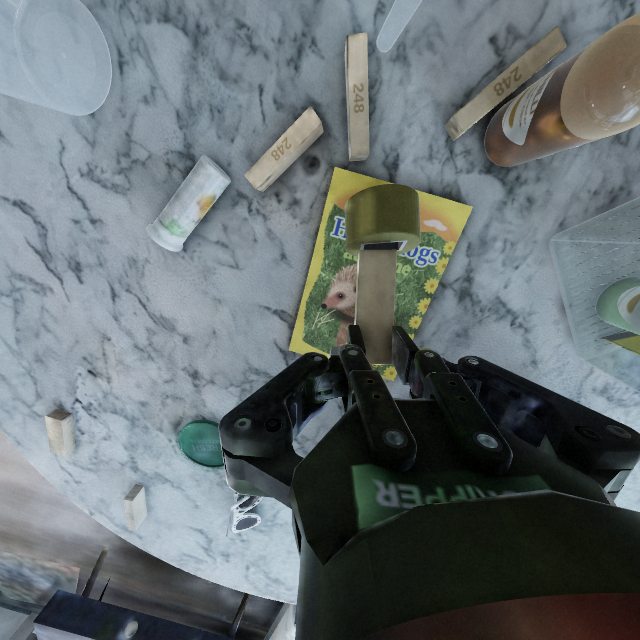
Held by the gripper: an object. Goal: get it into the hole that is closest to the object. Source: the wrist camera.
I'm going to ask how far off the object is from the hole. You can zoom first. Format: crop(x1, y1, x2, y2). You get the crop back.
crop(270, 200, 490, 420)
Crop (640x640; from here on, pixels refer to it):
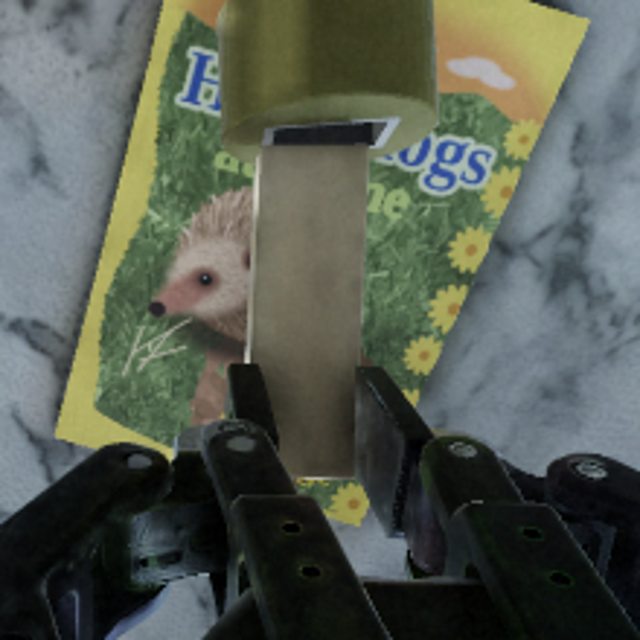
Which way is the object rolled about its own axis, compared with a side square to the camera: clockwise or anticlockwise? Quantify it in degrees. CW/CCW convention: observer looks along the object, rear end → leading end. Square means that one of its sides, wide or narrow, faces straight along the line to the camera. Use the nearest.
8.7° clockwise
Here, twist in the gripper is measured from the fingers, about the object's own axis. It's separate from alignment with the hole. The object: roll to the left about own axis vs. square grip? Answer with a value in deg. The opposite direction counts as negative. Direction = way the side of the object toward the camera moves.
2.6
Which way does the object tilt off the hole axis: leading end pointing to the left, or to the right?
Right
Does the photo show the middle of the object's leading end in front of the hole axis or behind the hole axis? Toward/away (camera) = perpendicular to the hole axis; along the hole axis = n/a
In front
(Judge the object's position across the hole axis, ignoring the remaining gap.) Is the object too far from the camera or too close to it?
Too close to the camera, by 6.8 mm.
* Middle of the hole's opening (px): (326, 137)
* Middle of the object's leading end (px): (309, 154)
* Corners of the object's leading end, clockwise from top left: (260, 142), (370, 143), (354, 165), (254, 164)
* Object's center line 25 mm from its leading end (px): (308, 258)
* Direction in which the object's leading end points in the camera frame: [0.03, -1.00, 0.05]
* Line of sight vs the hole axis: 71.3°
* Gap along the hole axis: 6.0 mm
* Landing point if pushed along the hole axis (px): (308, 129)
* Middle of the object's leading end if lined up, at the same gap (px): (327, 161)
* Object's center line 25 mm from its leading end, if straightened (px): (313, 257)
